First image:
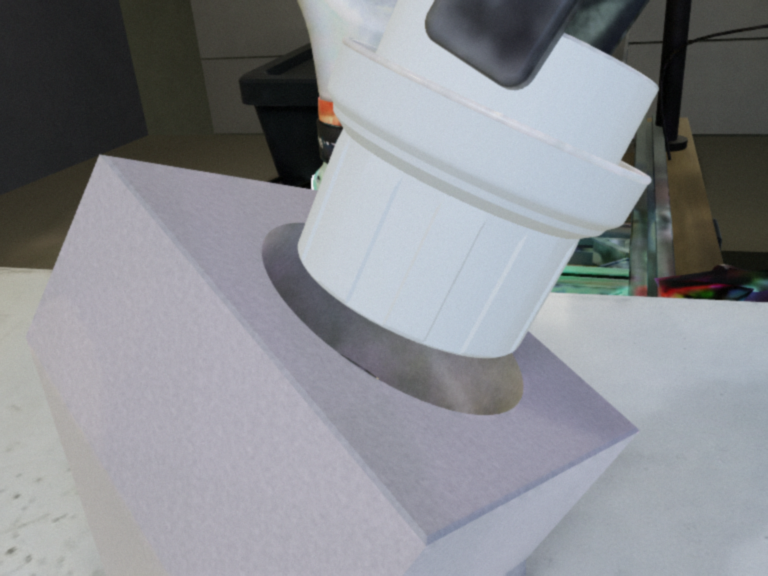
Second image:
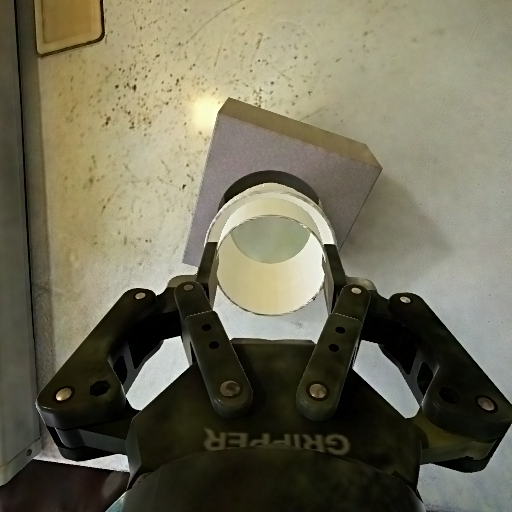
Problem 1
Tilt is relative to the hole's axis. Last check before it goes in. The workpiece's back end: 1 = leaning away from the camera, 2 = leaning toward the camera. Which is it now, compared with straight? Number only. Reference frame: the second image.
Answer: 2

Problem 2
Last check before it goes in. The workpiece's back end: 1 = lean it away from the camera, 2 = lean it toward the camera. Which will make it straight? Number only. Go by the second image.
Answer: 1

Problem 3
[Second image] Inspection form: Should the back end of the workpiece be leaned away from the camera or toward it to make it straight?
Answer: The back end should be leaned 8° away from the camera.
